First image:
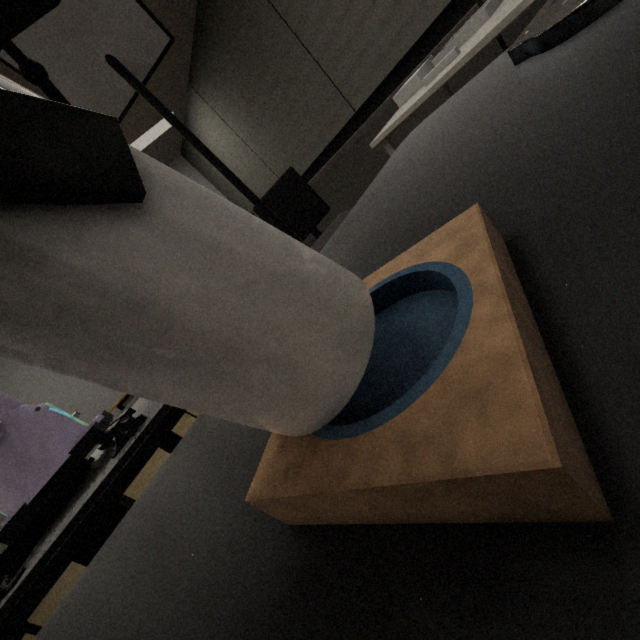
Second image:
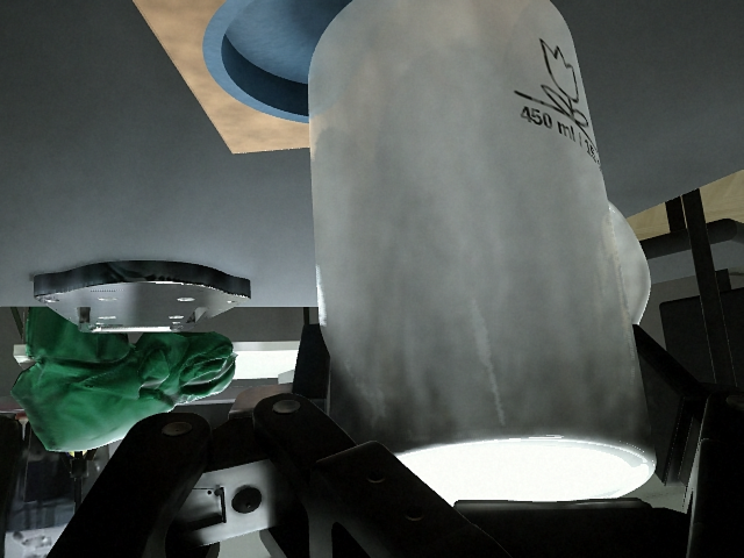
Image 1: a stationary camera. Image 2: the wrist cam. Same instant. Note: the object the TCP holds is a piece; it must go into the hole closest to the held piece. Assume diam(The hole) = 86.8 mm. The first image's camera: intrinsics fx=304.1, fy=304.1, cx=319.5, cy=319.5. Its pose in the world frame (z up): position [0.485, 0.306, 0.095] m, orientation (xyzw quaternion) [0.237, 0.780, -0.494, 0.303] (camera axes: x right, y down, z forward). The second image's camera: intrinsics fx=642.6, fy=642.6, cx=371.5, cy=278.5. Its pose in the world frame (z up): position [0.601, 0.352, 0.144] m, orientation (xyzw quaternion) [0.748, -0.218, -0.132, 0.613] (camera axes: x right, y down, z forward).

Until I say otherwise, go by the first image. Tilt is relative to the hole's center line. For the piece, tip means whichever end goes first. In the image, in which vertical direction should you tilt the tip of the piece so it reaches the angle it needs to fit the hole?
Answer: Down

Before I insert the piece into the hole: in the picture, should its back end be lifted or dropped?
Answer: Lifted

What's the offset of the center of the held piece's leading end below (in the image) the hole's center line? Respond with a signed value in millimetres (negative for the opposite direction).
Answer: +22.0

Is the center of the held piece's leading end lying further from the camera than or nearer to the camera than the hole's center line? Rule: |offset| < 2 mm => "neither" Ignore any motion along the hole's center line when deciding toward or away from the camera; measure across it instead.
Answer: Further

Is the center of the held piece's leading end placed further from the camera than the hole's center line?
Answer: Yes

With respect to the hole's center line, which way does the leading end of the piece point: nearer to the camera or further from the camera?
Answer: Further

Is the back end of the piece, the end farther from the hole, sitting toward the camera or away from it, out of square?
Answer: Toward the camera
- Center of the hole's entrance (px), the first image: [369, 340]
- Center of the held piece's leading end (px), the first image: [308, 347]
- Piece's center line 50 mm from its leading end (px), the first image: [215, 308]
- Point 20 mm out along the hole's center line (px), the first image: [340, 313]
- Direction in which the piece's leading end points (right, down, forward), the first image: [0.74, 0.37, 0.57]
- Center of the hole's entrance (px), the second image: [354, 59]
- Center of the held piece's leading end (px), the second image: [439, 86]
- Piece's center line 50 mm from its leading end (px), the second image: [455, 207]
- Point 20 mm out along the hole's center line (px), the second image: [358, 114]
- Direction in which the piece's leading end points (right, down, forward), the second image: [-0.03, -0.84, 0.54]
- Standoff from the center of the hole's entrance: 14.5 mm
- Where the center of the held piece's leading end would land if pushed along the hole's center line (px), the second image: [435, 46]
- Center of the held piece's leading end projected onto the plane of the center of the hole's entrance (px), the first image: [329, 364]

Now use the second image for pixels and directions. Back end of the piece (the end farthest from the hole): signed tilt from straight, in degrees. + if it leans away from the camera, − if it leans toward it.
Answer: -20°

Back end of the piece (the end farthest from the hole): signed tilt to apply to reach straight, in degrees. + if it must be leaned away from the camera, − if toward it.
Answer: 20°

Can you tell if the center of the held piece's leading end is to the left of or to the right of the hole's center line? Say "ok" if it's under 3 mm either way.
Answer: Right

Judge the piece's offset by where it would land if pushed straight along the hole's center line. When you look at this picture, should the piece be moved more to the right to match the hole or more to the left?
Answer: left
